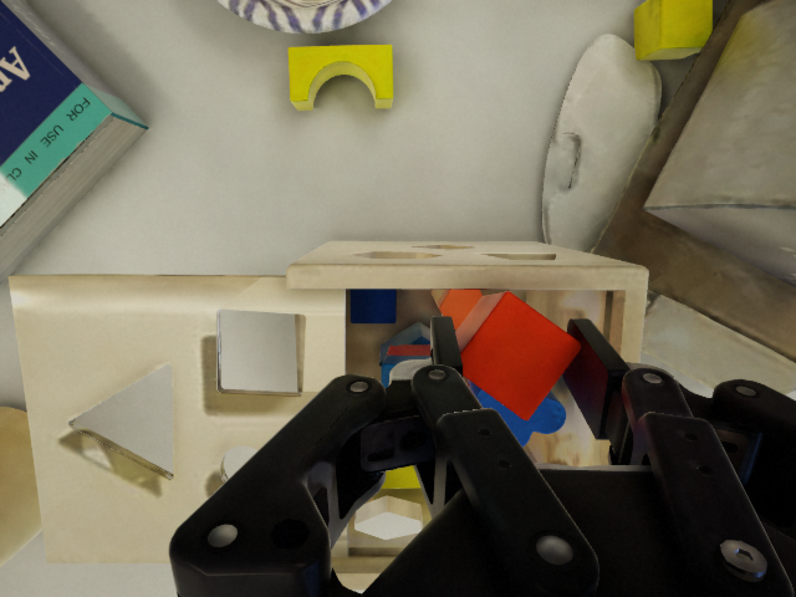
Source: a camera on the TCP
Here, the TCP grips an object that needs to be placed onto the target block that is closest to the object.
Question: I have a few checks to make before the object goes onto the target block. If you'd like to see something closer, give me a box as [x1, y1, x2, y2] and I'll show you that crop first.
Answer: [390, 270, 590, 470]
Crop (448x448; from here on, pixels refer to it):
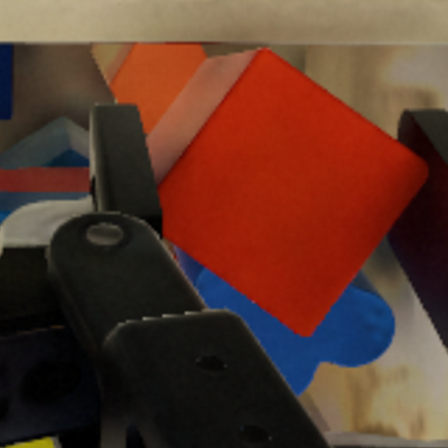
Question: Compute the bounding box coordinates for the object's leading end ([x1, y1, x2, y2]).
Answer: [114, 53, 334, 272]
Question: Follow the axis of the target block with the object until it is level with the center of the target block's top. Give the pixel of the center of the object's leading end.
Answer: (170, 91)
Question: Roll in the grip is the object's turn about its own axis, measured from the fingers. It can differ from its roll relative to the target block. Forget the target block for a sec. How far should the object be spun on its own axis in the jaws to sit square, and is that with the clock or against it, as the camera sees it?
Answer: 35 degrees against the clock
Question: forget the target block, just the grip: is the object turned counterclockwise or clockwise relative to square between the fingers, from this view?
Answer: clockwise
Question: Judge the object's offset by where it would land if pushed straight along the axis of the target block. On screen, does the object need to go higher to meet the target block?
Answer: Yes
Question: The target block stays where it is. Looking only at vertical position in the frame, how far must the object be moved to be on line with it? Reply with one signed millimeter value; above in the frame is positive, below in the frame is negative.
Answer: +1 mm
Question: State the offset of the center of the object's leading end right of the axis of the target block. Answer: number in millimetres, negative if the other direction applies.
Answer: 1
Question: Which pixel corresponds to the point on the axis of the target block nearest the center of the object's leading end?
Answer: (219, 156)
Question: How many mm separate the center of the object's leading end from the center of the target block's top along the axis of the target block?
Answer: Hard to tell from nearly end-on: roughly 42 to 71 mm. A side view would help.
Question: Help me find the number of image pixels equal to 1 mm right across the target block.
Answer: 4.1
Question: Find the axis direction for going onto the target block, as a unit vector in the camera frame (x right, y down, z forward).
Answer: [-0.02, -0.18, 0.98]
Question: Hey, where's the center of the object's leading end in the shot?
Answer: (224, 163)
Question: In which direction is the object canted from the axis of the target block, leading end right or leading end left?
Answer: Right
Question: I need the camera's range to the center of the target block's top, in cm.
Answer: 28.0 cm
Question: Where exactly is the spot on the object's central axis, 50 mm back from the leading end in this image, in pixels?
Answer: (278, 186)
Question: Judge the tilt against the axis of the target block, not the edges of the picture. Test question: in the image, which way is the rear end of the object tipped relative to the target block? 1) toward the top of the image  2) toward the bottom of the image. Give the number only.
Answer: 1
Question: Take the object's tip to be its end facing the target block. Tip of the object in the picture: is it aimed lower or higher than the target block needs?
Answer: lower
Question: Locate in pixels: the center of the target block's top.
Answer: (166, 86)
